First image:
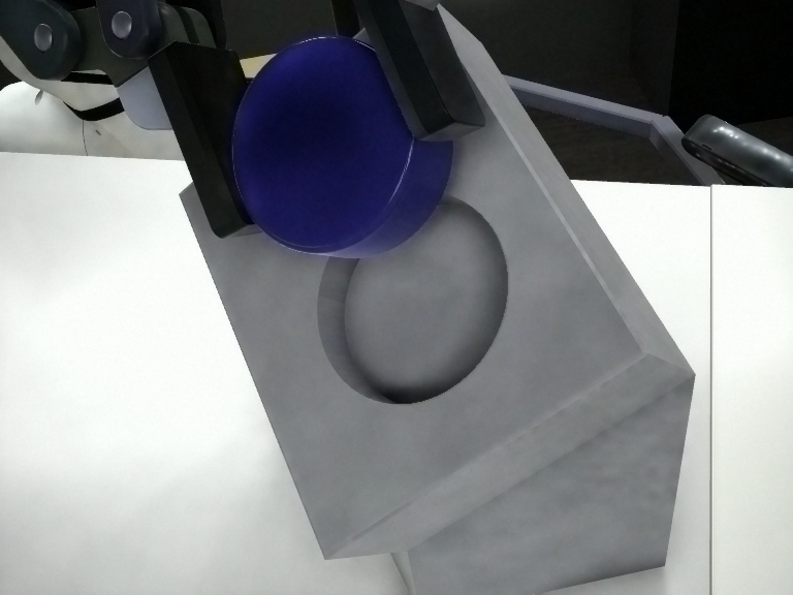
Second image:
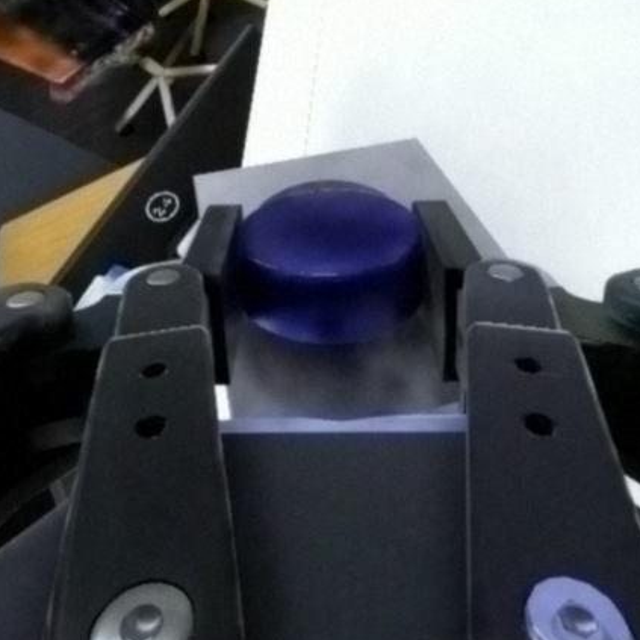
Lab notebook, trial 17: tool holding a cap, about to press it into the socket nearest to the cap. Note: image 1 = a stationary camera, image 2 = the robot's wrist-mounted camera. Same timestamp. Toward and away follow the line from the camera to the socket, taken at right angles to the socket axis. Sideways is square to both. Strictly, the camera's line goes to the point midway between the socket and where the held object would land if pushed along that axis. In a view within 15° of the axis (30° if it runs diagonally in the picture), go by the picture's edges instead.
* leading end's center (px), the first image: (360, 156)
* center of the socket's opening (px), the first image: (406, 296)
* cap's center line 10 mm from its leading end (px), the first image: (333, 150)
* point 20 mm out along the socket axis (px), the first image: (348, 275)
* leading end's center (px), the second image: (330, 287)
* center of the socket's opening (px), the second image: (327, 225)
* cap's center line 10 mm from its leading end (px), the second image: (329, 249)
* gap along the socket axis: 6.1 mm
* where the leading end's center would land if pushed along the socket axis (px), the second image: (330, 306)
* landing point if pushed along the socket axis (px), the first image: (376, 166)

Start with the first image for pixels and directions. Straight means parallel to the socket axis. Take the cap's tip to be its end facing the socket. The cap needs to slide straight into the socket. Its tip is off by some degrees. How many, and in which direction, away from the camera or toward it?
8.3 degrees, away from the camera.

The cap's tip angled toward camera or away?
away

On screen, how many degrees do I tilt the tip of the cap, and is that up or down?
8.7°, down

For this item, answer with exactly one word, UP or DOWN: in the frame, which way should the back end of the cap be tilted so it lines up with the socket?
UP

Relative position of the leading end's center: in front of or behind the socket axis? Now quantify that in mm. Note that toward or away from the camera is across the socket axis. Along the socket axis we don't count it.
19.8 mm behind

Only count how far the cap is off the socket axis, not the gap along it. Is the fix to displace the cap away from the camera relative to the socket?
No

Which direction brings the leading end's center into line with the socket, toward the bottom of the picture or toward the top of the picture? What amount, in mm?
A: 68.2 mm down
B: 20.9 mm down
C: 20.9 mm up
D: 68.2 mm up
B

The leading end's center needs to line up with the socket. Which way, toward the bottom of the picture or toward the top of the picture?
down
